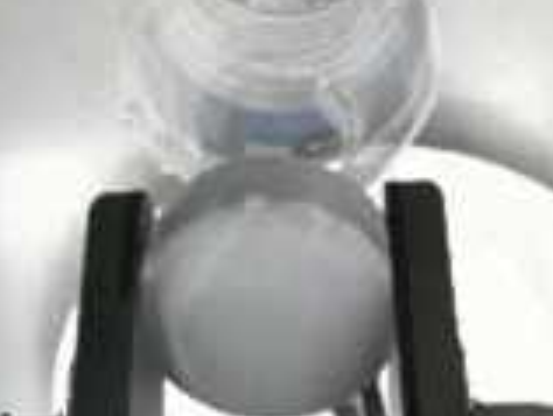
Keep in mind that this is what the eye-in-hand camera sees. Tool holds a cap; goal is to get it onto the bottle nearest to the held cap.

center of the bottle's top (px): [275, 161]
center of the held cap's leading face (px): [271, 264]
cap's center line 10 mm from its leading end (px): [269, 310]
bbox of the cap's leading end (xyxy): [147, 150, 397, 365]
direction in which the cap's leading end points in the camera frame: [0.05, -0.42, 0.91]
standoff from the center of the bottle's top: 32.2 mm
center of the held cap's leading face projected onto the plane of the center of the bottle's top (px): [275, 152]
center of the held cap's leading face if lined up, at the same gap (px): [271, 275]
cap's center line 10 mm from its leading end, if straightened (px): [270, 309]

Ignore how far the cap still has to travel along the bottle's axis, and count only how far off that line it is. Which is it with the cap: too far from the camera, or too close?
Too close to the camera, 1.5 mm.
